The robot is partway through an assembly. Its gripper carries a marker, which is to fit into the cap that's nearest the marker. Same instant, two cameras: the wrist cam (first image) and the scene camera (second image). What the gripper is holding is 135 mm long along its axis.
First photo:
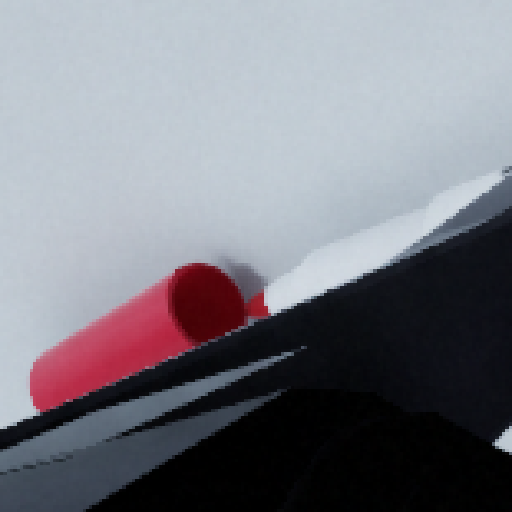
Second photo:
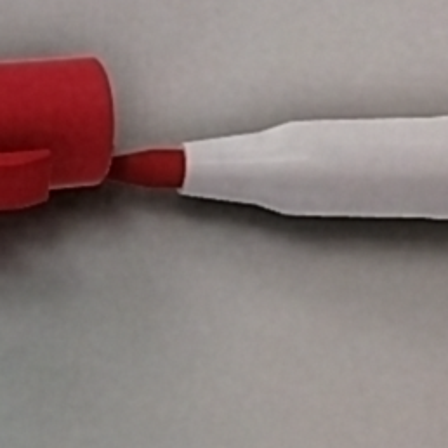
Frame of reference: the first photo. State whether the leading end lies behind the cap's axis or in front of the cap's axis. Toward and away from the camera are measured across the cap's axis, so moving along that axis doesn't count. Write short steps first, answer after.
The first photo: leading end at (247, 310), cap at (208, 307)
The second photo: leading end at (100, 169), cap at (95, 120)
Let g be the gap along the axis, d the offset away from the first photo's camera, and s the offset downward in the first photo
s ≈ 2.5 mm
In the first photo it looks 3.7 mm out along the axis: 0.6 g + 0.8 d - 0.01 s = 3.7
In the second photo it looks 0.3 mm out along the axis: 0.96 g - 0.23 d + 0.14 s = 0.3
Solving: g = 0.9 mm, d = 4.0 mm
Answer: Behind

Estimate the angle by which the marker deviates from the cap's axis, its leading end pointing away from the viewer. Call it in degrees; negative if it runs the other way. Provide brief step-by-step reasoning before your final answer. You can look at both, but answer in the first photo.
Leading end at (247, 310)
10 mm back along its center line: (298, 294)
If it were straight, that would be at (296, 282)
The difference has a component of 3.8 px toward the viewer
At about 6.91 px/mm, that's 3.8 / 6.91 = 0.5 mm
Its back end leans asin(0.5 / 10) = 3° that way, so its leading end points away from the viewer
Answer: 3
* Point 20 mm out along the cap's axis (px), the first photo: (310, 246)
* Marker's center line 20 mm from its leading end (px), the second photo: (346, 167)
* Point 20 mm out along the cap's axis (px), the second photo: (336, 100)
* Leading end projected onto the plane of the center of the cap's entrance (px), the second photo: (90, 169)
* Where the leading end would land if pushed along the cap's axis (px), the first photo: (243, 312)
